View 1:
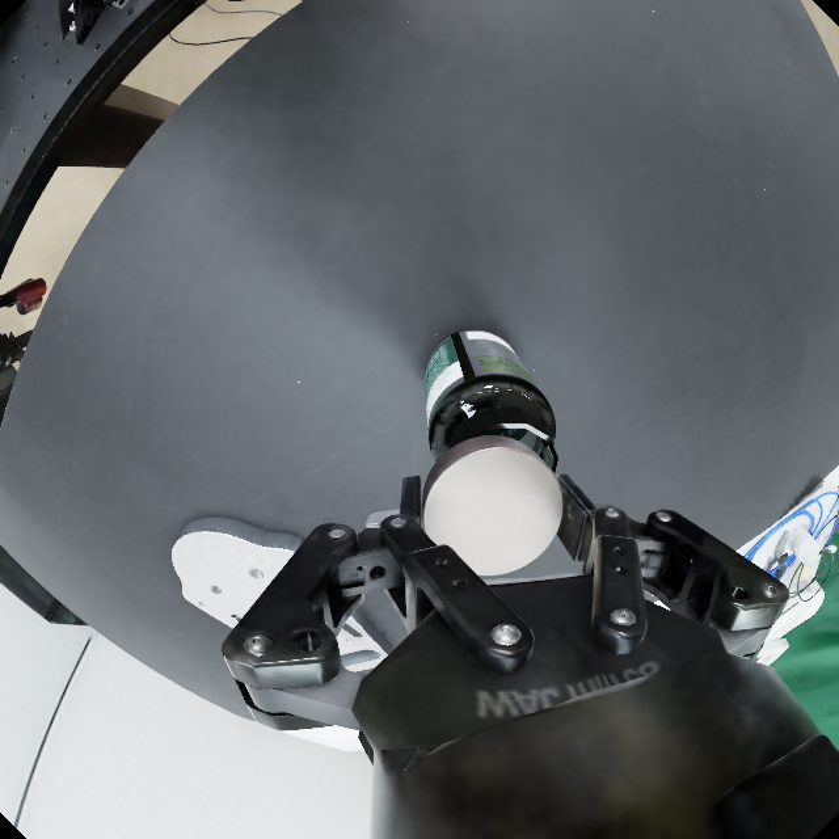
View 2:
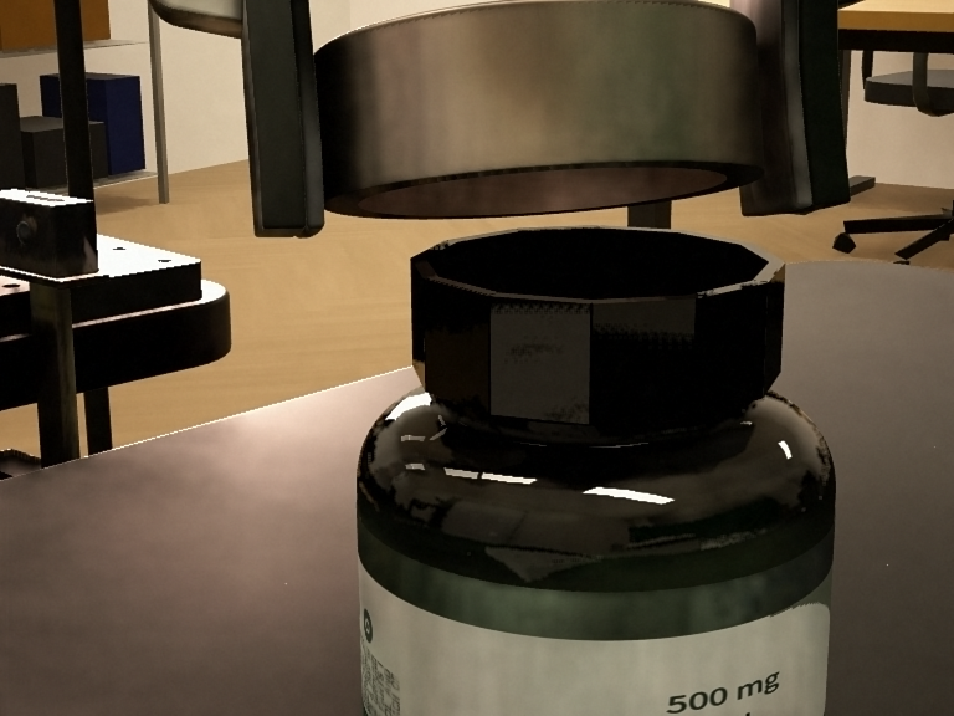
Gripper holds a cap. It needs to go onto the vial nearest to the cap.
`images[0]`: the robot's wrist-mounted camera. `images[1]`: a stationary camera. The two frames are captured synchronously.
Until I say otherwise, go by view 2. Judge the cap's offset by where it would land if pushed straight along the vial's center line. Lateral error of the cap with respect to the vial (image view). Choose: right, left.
Left
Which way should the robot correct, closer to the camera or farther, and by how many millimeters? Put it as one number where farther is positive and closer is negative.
+8.1 mm
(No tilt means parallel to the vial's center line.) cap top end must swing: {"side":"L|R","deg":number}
{"side":"R","deg":4.3}
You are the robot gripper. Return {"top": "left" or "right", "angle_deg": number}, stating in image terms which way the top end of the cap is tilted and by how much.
{"top": "left", "angle_deg": 4.3}
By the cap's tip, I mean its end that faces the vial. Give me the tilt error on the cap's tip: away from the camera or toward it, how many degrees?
Toward the camera, 15.8°
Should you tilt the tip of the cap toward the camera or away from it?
away
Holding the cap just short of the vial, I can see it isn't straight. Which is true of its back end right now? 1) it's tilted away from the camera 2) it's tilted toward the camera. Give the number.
1
